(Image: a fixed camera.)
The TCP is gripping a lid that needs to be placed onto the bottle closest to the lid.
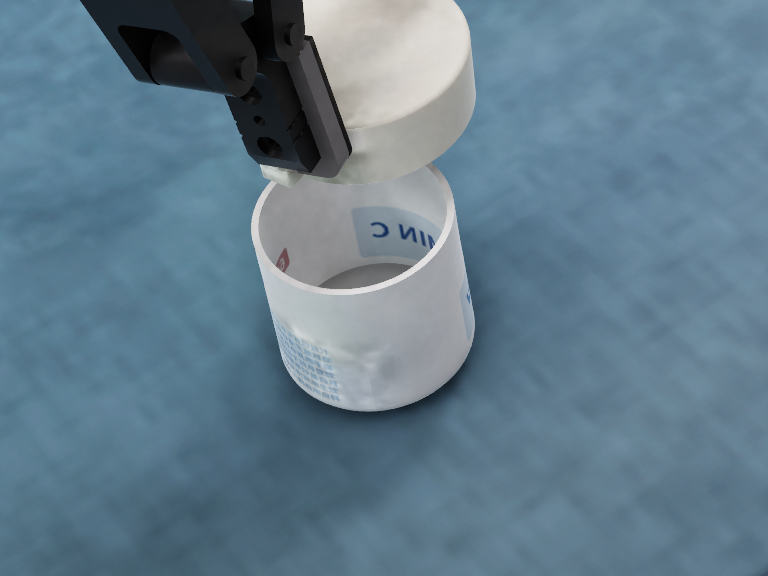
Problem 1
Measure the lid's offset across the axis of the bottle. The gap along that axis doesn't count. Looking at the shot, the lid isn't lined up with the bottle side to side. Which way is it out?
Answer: Right

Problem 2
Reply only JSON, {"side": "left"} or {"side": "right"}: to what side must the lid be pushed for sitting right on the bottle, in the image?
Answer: {"side": "left"}

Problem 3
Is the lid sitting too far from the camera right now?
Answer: Yes

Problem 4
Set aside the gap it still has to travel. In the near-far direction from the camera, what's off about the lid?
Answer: It's too far from the camera.
